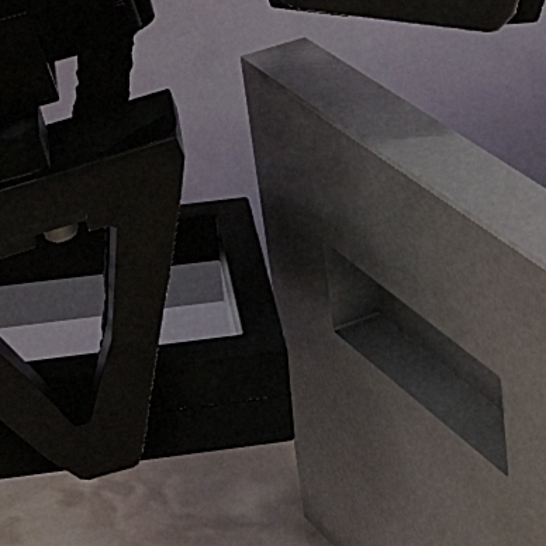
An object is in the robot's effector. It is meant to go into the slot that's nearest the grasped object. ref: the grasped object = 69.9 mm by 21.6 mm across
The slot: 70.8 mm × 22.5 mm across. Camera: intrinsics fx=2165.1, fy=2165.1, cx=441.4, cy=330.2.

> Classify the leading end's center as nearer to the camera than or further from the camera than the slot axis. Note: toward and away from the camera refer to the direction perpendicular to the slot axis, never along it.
Further

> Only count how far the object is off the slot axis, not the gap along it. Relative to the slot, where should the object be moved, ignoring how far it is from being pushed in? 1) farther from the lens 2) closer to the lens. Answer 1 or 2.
2

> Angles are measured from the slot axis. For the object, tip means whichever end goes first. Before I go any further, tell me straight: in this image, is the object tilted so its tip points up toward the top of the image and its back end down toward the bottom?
No

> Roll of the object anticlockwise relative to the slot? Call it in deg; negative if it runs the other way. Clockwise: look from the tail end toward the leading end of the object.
0

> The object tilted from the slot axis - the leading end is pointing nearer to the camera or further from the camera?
Nearer

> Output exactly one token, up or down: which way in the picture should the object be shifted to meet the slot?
down
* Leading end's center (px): [270, 311]
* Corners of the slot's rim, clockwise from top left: [322, 239], [500, 377], [508, 477], [333, 331]
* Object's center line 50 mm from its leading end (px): [30, 341]
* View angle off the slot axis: 67°
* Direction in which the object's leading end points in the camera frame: [0.98, -0.12, 0.14]
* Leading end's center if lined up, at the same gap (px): [346, 376]
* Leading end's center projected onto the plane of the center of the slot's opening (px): [332, 289]
